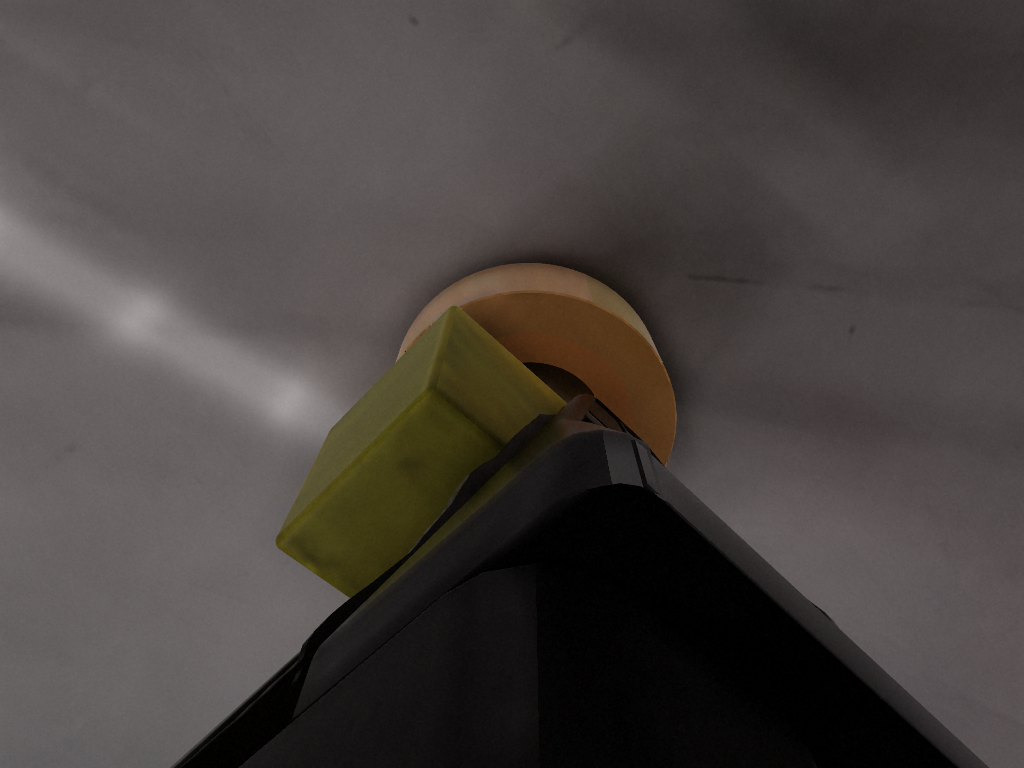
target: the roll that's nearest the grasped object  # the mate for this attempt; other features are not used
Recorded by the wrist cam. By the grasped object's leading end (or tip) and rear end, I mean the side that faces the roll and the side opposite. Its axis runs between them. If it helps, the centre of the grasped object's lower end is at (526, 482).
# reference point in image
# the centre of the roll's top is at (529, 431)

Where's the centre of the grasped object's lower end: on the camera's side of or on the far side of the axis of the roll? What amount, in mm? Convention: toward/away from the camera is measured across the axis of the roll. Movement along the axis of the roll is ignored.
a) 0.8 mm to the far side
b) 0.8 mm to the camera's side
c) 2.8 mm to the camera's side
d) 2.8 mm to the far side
d

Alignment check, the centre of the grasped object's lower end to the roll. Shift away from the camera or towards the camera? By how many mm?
2.8 mm towards

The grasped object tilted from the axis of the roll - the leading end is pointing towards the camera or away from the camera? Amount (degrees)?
1° away

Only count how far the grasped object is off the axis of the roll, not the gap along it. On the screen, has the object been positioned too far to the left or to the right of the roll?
It has been positioned too far to the left.

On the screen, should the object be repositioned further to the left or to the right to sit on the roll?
It should be repositioned further to the right.

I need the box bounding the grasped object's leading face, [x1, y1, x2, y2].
[327, 300, 712, 627]

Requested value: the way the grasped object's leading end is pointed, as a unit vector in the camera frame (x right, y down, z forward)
[0.01, -0.42, 0.91]

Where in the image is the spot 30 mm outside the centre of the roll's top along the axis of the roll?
(534, 540)

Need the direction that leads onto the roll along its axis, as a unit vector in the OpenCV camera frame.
[0.00, -0.44, 0.90]

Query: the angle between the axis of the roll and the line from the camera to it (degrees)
30

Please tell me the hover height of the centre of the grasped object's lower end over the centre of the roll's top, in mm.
11.5

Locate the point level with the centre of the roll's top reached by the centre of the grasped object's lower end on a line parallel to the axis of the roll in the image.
(524, 445)
